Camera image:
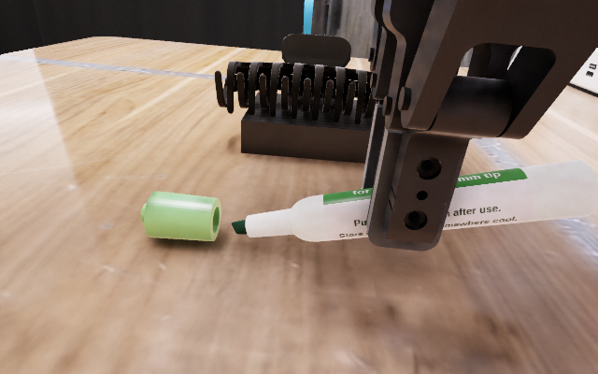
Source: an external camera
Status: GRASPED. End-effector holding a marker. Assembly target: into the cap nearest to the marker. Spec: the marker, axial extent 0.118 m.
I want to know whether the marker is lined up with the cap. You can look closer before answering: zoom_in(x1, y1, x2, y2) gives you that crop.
zoom_in(190, 140, 340, 290)
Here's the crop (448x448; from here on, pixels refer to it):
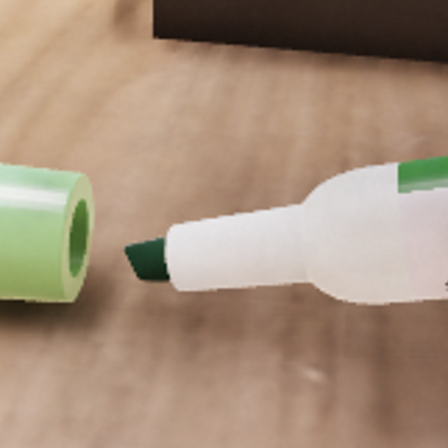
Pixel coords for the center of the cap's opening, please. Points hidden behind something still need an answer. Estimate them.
(78, 237)
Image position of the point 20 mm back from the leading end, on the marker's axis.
(282, 239)
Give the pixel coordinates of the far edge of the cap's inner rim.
(87, 239)
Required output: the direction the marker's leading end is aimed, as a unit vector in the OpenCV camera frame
[-0.98, 0.13, 0.14]
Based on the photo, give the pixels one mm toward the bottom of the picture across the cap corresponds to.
8.3
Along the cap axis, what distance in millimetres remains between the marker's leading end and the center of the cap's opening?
5.6 mm
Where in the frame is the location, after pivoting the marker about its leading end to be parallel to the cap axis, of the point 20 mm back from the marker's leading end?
(285, 273)
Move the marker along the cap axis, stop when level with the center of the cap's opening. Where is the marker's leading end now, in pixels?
(77, 253)
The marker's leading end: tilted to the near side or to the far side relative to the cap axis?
Far side
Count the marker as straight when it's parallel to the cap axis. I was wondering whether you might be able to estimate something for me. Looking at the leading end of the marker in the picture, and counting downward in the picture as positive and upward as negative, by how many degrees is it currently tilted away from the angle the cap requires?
+11°
